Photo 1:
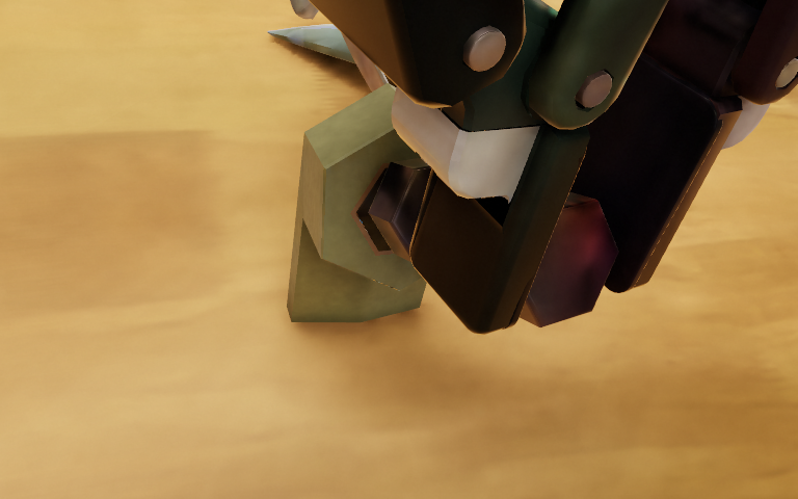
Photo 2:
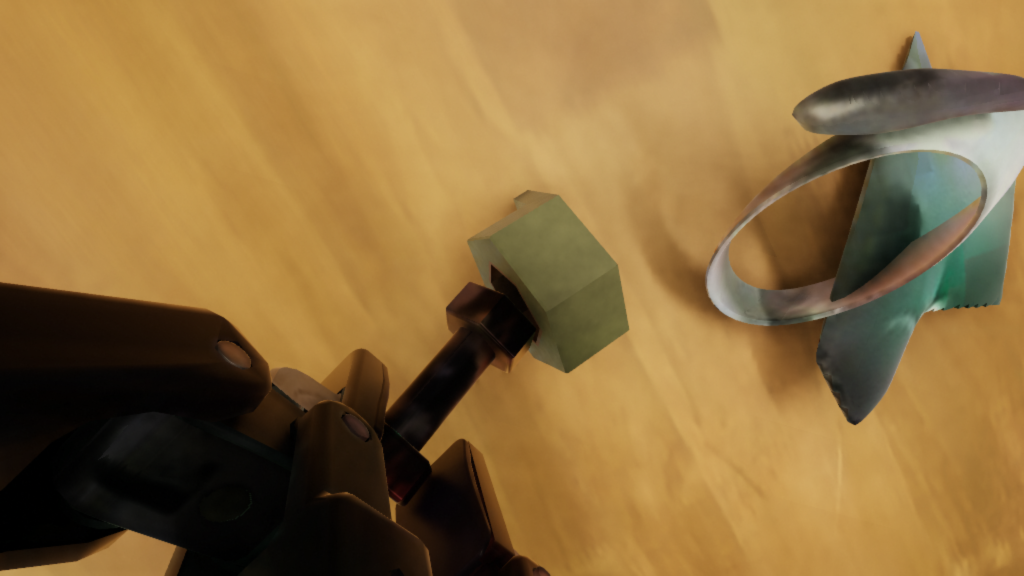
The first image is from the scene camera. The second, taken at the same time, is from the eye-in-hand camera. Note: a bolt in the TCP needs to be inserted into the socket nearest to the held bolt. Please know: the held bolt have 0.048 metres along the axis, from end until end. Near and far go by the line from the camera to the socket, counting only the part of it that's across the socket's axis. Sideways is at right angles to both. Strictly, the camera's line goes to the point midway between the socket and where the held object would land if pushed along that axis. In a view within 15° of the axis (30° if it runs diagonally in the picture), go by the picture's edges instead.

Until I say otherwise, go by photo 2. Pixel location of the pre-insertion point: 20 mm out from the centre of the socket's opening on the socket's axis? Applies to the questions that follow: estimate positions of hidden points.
[447, 347]

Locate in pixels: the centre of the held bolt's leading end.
[503, 311]

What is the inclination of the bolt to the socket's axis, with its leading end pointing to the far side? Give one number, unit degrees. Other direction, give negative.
+10

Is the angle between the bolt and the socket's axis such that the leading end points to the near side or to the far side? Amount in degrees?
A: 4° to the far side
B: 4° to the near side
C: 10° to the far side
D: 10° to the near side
C

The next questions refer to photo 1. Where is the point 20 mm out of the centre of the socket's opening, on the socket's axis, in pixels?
[439, 254]

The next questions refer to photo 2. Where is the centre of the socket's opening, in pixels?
[513, 304]

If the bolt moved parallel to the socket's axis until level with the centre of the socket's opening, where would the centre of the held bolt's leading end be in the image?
[517, 302]

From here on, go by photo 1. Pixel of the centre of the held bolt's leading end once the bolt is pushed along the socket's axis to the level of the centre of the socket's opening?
[405, 194]

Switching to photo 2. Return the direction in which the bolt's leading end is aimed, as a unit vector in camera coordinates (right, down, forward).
[0.60, -0.70, 0.40]

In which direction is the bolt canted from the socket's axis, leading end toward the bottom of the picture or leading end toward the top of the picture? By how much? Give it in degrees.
16° up

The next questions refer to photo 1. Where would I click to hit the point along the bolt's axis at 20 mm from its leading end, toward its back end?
[467, 224]

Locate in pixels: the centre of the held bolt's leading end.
[411, 202]

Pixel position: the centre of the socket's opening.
[407, 208]

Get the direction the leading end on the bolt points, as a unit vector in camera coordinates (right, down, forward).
[-0.52, -0.26, 0.81]

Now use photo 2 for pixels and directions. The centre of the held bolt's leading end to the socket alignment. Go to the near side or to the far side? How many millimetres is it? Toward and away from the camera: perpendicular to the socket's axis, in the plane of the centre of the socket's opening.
3.7 mm to the far side

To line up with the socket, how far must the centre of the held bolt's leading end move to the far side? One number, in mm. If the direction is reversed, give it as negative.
+3.7
